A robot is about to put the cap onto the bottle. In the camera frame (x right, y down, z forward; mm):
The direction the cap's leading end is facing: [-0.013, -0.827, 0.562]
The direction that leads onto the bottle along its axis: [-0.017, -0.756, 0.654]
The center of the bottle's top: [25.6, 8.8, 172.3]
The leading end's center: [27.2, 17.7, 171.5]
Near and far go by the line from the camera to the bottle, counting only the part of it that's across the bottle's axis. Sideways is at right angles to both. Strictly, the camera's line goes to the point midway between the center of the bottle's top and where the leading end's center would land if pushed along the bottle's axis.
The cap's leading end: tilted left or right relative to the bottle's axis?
Right
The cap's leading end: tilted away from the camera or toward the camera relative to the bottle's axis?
Toward
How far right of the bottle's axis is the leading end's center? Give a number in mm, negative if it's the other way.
+0.4
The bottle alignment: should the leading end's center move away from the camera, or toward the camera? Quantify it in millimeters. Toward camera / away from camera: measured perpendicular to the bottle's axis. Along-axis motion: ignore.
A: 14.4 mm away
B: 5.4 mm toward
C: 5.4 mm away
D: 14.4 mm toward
B
